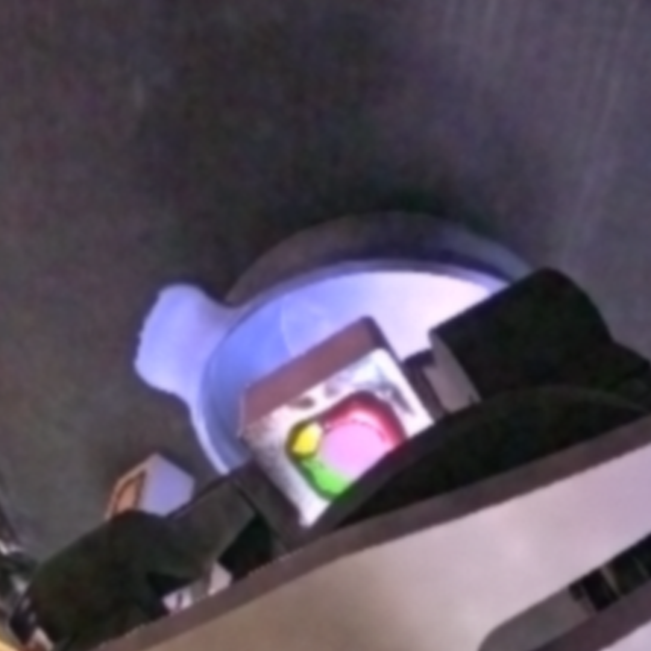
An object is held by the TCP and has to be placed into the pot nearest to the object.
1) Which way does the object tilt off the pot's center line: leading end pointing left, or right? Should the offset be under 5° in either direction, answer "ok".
left
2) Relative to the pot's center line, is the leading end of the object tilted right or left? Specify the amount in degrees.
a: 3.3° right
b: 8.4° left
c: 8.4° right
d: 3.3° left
b
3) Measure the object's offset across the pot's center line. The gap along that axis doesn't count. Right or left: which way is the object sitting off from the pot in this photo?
left
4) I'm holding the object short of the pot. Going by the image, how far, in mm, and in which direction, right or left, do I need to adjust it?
14 mm, right
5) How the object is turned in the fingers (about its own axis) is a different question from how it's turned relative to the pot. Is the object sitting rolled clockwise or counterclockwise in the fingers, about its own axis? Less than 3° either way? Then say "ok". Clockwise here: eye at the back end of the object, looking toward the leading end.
ok
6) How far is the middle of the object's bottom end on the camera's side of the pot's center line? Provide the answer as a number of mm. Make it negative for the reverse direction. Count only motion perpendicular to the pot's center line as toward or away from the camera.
22
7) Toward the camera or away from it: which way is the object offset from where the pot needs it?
Toward
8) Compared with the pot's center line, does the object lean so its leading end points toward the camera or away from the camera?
away
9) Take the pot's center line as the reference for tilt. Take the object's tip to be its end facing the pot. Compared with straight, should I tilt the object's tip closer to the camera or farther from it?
Closer to the camera.
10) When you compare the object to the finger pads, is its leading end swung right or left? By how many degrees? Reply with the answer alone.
right, 1.3°
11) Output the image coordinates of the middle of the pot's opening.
(391, 430)
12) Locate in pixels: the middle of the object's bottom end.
(341, 406)
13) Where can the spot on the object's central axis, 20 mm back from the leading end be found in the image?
(350, 446)
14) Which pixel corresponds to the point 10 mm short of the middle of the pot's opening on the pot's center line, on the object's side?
(392, 456)
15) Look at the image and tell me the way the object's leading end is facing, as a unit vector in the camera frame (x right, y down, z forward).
[-0.16, -0.34, 0.93]
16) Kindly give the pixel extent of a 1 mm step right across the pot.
3.4
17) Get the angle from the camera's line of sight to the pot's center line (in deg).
48.2°
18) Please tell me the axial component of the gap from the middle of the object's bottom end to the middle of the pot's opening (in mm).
11 mm
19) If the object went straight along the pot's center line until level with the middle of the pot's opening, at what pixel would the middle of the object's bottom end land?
(343, 377)
